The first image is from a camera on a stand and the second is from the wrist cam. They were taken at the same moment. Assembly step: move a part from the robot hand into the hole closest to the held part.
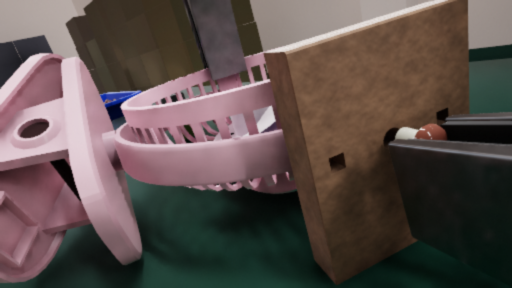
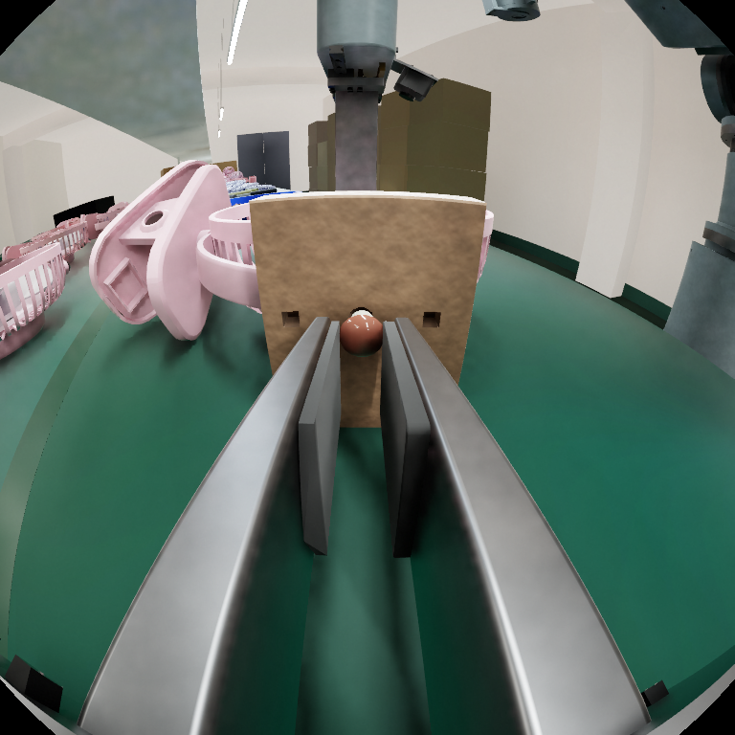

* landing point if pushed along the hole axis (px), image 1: (393, 134)
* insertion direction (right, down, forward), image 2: [-0.01, -0.57, 0.82]
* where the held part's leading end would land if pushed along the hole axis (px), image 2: (362, 314)
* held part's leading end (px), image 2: (362, 320)
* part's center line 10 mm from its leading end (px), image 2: (362, 337)
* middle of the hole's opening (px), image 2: (361, 318)
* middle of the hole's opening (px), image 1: (392, 138)
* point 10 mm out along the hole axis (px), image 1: (417, 146)
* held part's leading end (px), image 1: (403, 137)
